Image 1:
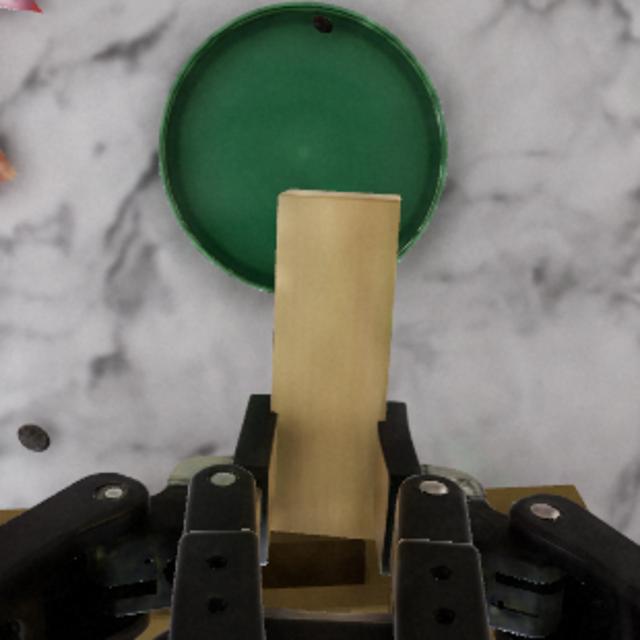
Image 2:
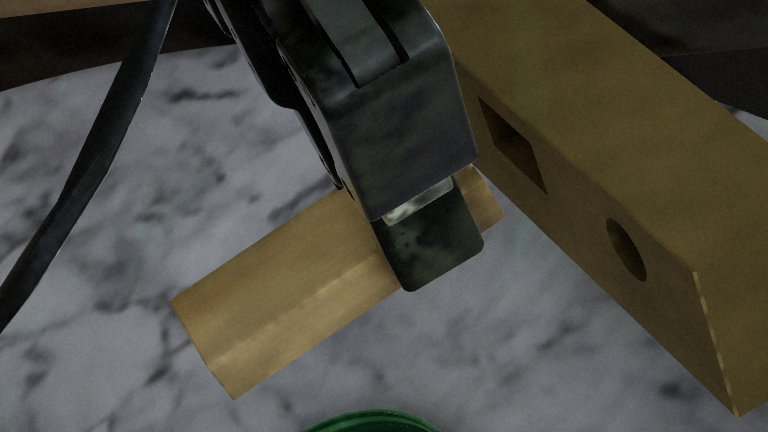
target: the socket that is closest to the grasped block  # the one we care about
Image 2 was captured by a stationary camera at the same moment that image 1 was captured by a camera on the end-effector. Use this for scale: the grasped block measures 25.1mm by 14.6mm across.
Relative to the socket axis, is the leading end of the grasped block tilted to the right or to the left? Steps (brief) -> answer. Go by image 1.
Leading end at (324, 520)
50 mm back along its center line: (335, 312)
If it were straight, that would be at (317, 323)
The difference has a component of 19.4 px to the right
At about 4.66 px/mm, that's 19.4 / 4.66 = 4.2 mm
Its rear end leans asin(4.2 / 50) = 5° that way, so its leading end points to the left
=> Left

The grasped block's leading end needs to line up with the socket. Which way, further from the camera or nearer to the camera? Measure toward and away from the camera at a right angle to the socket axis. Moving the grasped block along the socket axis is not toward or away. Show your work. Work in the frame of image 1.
Image 1: leading end at (324, 520), socket at (311, 563)
Image 2: leading end at (471, 167), socket at (512, 145)
Let g be the gap along the axis, d the offset away from image 1's camera, and s the offset to the right in image 1
s ≈ 3.4 mm
In image 1 it looks 9.3 mm out along the axis: 0.77 g + 0.64 d - 0.01 s = 9.3
In image 2 it looks -0.1 mm across the axis (down is positive): 0.79 d - 0.61 s = -0.1
Solving: g = 10.0 mm, d = 2.5 mm
=> Nearer

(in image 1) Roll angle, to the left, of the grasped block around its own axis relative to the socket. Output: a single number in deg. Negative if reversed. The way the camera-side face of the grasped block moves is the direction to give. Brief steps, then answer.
Across its leading end, its midline runs from (271, 515) to (378, 525)
Matched to the socket, that would run from (270, 519) to (378, 522)
So it's rolled about 8° to the left
=> 8

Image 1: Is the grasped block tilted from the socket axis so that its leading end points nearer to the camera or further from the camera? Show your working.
If it were straight, the grasped block would be seen about 53° from end-on
It's seen about 62° from end-on
Its rear end leans 62 - 53 = 9° further from the camera, so its leading end points nearer to the camera
=> Nearer
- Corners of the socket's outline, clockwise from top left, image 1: (257, 543), (364, 539), (370, 584), (253, 589)
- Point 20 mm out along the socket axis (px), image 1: (308, 492)
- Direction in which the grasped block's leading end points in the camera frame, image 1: [-0.05, 0.97, 0.22]
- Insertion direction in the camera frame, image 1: [0.03, 0.93, 0.38]
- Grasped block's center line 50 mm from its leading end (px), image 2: (292, 288)
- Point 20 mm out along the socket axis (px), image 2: (438, 186)
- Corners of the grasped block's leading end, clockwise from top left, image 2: (436, 118), (484, 179), (506, 217), (459, 156)
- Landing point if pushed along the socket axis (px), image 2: (508, 146)
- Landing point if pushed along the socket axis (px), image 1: (325, 555)
